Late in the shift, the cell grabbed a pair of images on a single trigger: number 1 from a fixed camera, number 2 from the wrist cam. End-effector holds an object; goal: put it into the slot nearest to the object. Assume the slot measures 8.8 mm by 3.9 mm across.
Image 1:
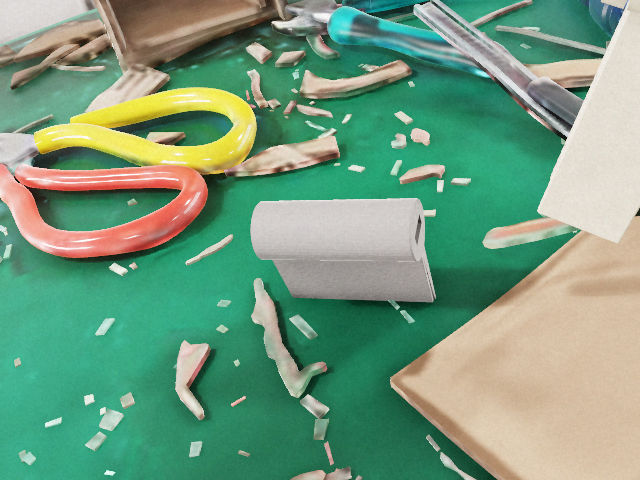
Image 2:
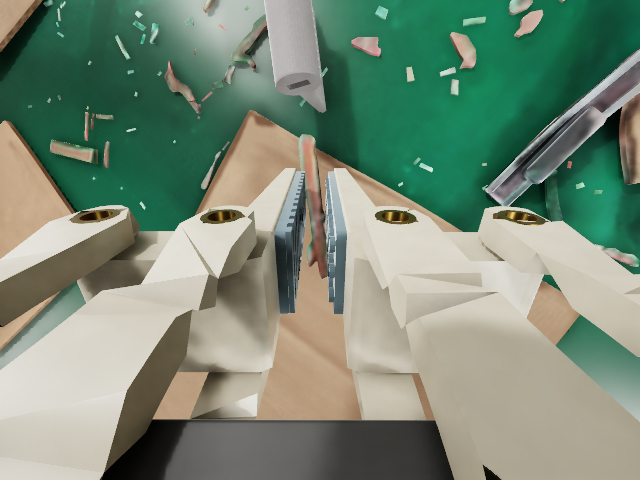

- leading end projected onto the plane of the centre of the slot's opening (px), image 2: (299, 89)
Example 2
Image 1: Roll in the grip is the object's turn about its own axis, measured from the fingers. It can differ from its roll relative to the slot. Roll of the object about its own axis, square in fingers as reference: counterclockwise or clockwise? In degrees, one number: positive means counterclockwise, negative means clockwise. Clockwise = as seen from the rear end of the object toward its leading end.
+10.3
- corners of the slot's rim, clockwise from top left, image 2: (286, 85), (307, 79), (310, 83), (290, 90)
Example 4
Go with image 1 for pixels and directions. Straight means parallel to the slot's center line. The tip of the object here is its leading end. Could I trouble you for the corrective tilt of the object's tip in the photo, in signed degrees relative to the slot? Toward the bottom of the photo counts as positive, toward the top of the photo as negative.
-12.6°
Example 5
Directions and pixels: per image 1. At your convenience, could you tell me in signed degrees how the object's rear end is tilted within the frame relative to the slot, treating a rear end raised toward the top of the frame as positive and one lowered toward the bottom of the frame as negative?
+12.6°
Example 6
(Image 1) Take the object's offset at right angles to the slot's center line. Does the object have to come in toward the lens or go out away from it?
in
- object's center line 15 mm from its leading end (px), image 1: (538, 229)
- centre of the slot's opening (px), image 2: (298, 84)
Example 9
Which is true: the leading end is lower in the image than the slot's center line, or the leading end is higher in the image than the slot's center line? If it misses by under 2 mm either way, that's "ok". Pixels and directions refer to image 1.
lower
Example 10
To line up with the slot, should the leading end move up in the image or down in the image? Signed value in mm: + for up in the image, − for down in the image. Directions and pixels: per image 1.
+3
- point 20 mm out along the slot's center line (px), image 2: (305, 137)
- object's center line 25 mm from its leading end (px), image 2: (312, 193)
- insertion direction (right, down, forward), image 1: [-0.94, 0.00, 0.35]
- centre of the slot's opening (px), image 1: (418, 230)
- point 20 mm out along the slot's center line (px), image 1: (491, 229)
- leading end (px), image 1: (483, 241)
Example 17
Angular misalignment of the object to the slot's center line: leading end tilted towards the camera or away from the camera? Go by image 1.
away
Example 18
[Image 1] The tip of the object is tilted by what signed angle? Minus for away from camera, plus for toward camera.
-7.8°
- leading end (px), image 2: (305, 134)
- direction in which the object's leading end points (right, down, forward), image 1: [-0.86, 0.22, 0.46]
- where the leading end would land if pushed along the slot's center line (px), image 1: (419, 241)
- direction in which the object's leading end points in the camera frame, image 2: [-0.12, -0.97, 0.20]
